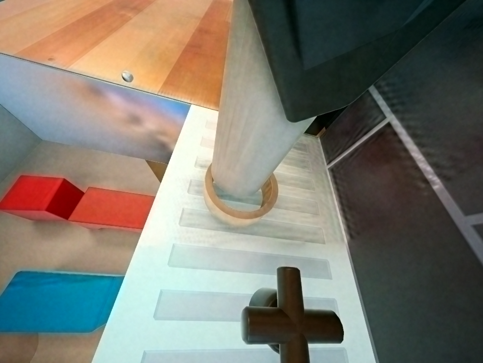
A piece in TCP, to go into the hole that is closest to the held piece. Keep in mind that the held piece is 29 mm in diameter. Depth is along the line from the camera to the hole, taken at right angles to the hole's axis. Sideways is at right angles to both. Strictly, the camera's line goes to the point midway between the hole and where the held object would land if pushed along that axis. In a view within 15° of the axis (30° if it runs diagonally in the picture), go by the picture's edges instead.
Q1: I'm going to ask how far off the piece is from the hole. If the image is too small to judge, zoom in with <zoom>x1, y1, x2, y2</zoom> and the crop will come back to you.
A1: <zoom>150, 50, 340, 240</zoom>
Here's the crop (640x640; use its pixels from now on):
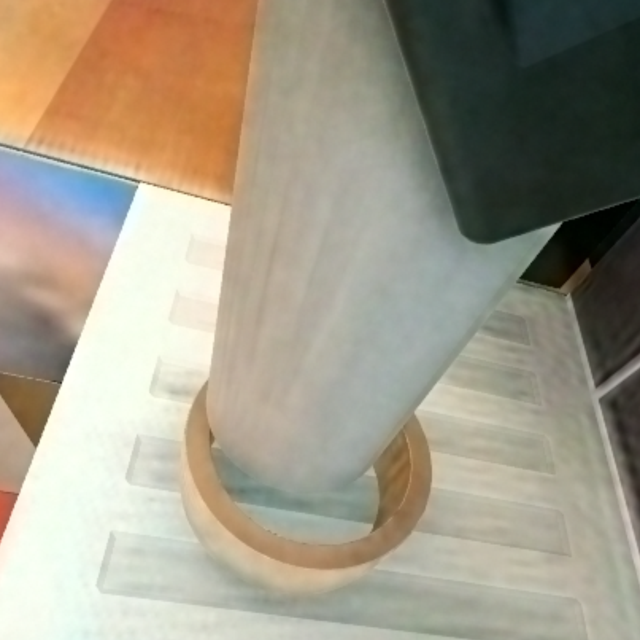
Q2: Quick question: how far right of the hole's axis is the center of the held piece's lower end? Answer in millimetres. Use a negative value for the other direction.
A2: -5
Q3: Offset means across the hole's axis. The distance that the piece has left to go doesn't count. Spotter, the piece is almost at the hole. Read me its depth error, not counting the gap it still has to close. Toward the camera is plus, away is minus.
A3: -3 mm
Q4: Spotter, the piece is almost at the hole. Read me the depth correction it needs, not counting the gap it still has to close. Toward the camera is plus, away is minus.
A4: +3 mm
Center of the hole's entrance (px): (315, 444)
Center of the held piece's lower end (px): (298, 409)
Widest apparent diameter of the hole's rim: 207 px
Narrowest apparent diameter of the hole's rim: 174 px
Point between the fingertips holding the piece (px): (533, 71)
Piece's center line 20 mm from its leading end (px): (333, 326)
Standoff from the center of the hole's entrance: 2 mm
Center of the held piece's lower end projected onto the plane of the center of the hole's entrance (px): (296, 416)
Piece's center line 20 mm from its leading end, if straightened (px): (335, 325)
